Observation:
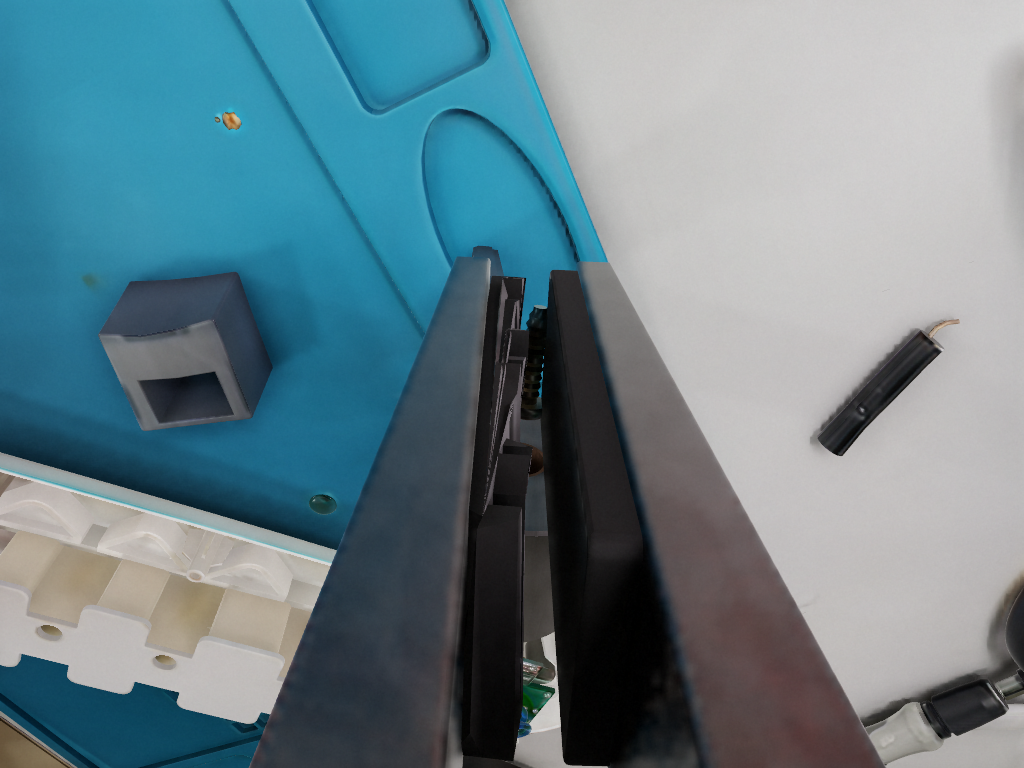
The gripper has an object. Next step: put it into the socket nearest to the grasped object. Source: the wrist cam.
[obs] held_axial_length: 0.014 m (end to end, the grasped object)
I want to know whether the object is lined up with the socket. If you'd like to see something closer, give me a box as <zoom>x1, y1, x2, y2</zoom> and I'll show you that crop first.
<zoom>400, 270, 730, 600</zoom>
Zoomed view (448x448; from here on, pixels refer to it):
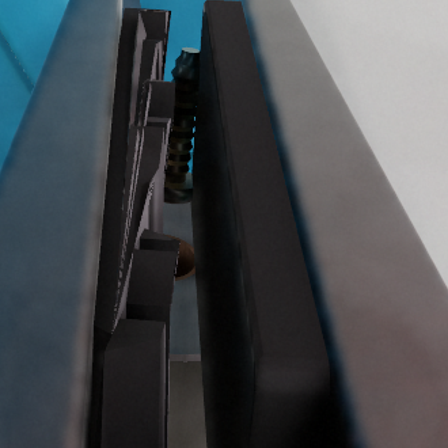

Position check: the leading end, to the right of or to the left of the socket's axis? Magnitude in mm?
0.3 mm left

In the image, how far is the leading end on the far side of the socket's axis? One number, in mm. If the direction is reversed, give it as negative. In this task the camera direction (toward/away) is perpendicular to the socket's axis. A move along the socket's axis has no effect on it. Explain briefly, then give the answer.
Leading end at (169,197), socket at (161,256)
Gap along the axis ≈ 8.8 mm
Pushed straight in, it lands at (154,272)
Its miss has a component of 17.1 px nearer to the camera
Scale that way ≈ 6.82 px/mm
Offset = 17.1 / 6.82 = 2.5 mm
Answer: -2.5

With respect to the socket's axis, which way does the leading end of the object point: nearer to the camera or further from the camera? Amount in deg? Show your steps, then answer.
If it were straight, the object would be seen about 54° from end-on
It's seen about 65° from end-on
Its back end leans 65 - 54 = 11° further from the camera, so its leading end points nearer to the camera
Answer: 11° nearer

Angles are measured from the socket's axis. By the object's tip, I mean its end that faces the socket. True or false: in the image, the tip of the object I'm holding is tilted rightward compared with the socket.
True

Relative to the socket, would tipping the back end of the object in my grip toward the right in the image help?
Yes

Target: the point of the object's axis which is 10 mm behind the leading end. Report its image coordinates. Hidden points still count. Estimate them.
(187,91)

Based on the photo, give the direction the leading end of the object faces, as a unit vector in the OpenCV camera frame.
[-0.14, 0.91, 0.39]

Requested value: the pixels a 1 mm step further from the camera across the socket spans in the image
6.7

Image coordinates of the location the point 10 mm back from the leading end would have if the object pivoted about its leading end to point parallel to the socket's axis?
(188,101)

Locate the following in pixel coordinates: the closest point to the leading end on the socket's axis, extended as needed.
(176,182)

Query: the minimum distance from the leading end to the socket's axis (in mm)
2.5
